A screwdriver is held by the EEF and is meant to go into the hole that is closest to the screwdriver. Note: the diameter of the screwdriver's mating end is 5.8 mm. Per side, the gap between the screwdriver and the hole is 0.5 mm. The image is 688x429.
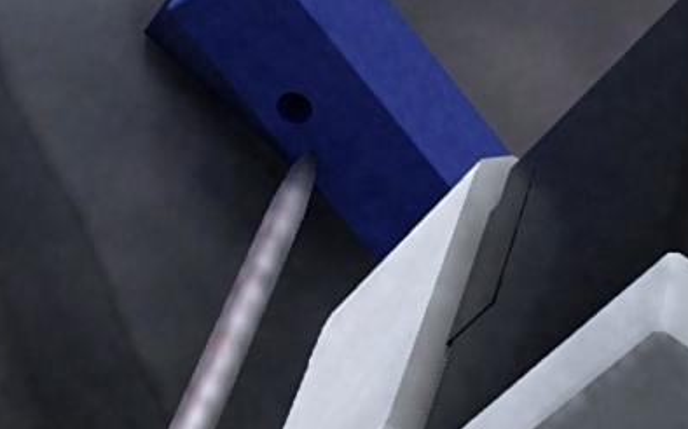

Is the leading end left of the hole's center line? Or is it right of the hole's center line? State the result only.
Right

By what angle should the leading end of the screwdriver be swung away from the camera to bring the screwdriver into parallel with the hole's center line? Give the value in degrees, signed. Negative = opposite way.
-1

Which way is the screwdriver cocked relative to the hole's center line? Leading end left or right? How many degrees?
1° right

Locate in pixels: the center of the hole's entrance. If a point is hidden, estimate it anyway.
[294, 108]

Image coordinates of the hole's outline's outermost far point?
[288, 121]

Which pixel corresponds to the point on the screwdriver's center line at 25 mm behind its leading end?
[274, 239]

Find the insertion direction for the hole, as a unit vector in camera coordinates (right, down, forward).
[0.24, -0.45, 0.86]

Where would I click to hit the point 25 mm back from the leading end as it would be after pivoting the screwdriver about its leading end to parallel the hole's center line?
[275, 243]

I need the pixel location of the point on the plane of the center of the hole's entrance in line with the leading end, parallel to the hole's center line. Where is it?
[324, 120]
